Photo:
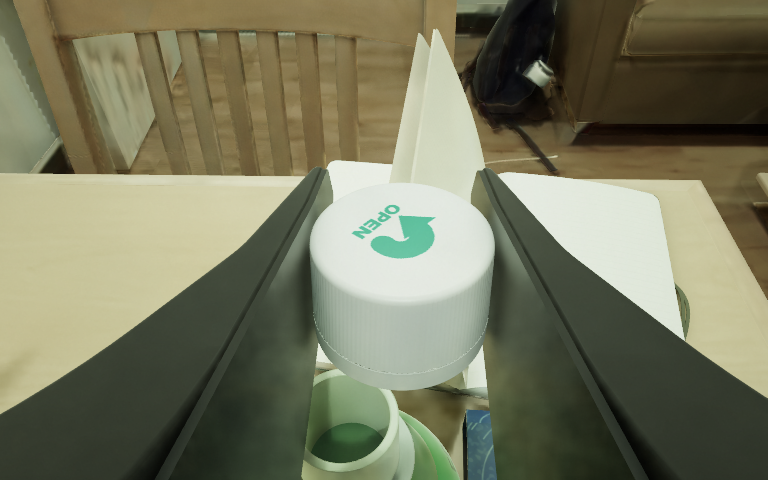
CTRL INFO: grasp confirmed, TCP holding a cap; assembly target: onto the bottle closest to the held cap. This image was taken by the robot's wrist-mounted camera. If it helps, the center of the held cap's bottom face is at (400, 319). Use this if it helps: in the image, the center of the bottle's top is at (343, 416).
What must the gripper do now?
Swing the cap's rear end 5° closer to the camera, pivoting on its leading end. Shift the cap 0.0129 m left. Then push it straight on.

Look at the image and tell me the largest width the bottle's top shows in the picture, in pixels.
113

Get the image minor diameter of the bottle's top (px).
103

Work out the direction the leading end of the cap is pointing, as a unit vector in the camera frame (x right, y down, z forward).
[0.01, 0.76, 0.65]

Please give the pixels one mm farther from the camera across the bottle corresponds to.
4.1

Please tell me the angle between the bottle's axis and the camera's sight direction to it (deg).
28

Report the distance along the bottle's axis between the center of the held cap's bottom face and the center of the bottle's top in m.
0.0342 m

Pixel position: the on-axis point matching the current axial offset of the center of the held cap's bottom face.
(329, 326)

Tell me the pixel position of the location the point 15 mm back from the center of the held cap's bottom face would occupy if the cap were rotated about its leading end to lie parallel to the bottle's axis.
(400, 264)

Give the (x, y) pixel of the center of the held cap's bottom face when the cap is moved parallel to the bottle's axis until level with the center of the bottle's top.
(400, 409)
